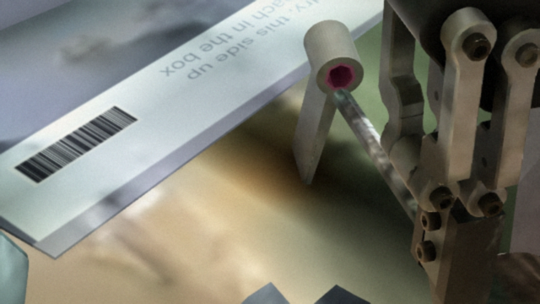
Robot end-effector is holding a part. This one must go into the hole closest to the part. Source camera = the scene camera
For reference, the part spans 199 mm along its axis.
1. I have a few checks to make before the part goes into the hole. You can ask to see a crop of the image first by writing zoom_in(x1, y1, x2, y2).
zoom_in(280, 40, 410, 170)
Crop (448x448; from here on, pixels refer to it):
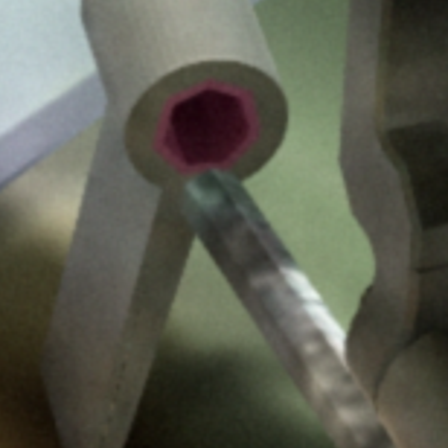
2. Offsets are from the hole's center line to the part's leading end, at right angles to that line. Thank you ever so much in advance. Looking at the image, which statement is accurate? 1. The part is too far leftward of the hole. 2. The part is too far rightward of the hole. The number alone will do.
1
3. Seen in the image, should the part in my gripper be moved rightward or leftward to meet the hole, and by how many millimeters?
Rightward, 1.9 mm
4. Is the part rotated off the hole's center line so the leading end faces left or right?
left
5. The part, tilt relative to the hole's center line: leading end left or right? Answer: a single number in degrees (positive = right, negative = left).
-7.8
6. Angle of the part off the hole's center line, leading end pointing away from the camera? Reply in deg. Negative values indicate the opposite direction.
-3.0
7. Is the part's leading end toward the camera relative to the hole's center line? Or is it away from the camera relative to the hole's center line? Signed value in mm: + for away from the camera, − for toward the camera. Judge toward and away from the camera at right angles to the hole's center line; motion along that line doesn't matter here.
3.9
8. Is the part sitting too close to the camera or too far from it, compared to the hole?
Too far
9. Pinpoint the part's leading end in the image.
(209, 194)
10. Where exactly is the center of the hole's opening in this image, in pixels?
(206, 127)
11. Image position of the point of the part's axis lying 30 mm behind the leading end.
(324, 386)
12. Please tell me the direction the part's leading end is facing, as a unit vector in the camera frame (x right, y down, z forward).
[-0.32, -0.62, 0.72]
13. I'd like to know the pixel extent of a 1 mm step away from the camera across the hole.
8.0
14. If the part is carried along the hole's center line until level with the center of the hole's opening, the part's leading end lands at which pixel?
(198, 163)
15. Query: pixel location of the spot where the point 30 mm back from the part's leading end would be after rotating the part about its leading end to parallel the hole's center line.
(278, 392)
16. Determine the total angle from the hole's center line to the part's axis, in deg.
8.4 degrees
